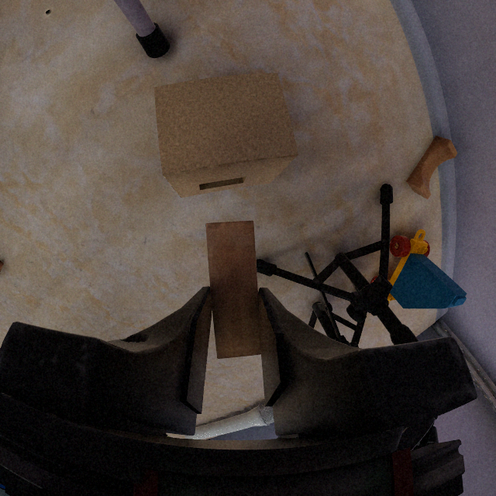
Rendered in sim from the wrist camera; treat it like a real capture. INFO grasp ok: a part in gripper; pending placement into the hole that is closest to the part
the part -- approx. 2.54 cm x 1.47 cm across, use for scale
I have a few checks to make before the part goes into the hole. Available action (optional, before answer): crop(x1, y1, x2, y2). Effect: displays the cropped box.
crop(130, 110, 400, 380)
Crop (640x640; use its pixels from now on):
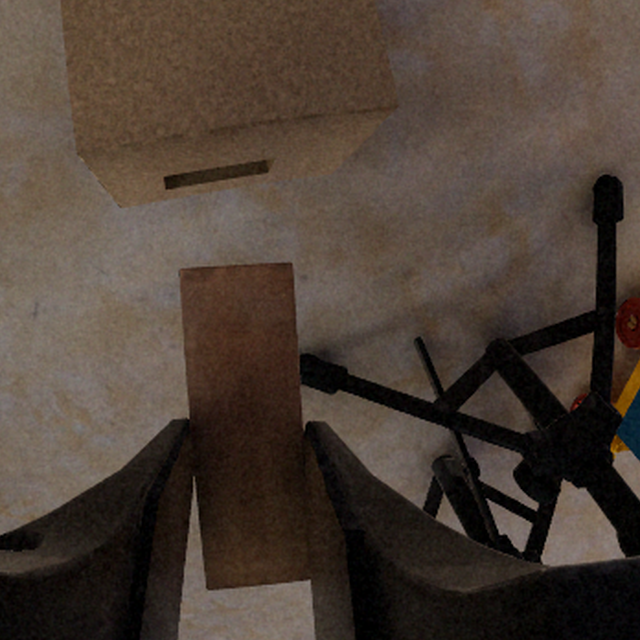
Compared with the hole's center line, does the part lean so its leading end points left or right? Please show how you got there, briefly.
Leading end at (234, 266)
50 mm back along its center line: (248, 477)
If it were straight, that would be at (273, 473)
The difference has a component of 24.4 px left
At about 4.17 px/mm, that's 24.4 / 4.17 = 5.9 mm
Its rear end leans asin(5.9 / 50) = 7° that way, so its leading end points right
=> Right
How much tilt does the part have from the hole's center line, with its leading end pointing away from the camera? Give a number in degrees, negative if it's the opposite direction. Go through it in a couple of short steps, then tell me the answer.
Leading end at (234, 266)
50 mm back along its center line: (248, 477)
If it were straight, that would be at (273, 473)
The difference has a component of 0.2 px towards the camera
At about 1.17 px/mm, that's 0.2 / 1.17 = 0.2 mm
Its rear end leans asin(0.2 / 50) = 0° that way
=> 0
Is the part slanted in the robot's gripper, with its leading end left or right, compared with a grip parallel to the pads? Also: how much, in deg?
Left, 4°
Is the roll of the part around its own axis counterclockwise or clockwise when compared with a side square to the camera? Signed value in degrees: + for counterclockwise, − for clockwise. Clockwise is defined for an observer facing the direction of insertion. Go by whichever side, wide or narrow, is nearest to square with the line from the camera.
-3
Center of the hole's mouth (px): (218, 174)
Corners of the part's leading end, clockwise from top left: (178, 268), (293, 261), (284, 265), (180, 271)
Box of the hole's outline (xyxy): [161, 158, 276, 190]
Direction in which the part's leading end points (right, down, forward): [-0.06, -1.00, -0.04]
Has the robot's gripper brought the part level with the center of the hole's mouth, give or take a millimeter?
No
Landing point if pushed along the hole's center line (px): (218, 173)
